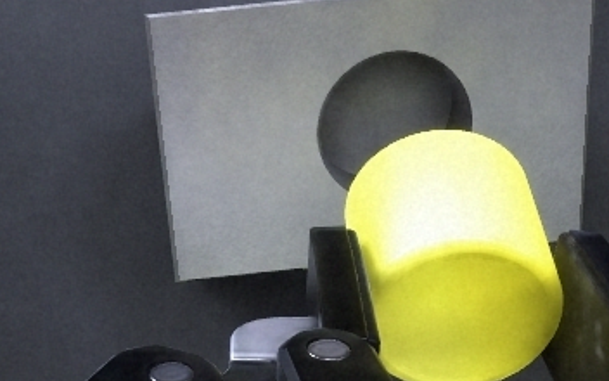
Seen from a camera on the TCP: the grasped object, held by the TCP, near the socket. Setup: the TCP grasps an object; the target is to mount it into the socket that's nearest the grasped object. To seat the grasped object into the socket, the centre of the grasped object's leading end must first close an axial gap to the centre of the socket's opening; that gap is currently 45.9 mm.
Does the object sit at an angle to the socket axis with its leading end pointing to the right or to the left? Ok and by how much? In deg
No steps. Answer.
5 degrees right

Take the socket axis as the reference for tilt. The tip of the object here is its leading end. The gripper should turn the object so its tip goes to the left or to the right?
So the tip goes to the left.

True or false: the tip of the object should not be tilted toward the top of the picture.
True

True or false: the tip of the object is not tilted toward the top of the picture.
False

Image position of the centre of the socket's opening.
(394, 129)

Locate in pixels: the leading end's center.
(436, 208)

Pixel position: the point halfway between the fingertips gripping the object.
(448, 285)

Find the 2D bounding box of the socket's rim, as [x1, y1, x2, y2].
[317, 51, 472, 202]

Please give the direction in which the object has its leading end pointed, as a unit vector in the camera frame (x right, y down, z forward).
[0.02, -0.64, 0.76]

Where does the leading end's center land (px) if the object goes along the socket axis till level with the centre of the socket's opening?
(384, 131)
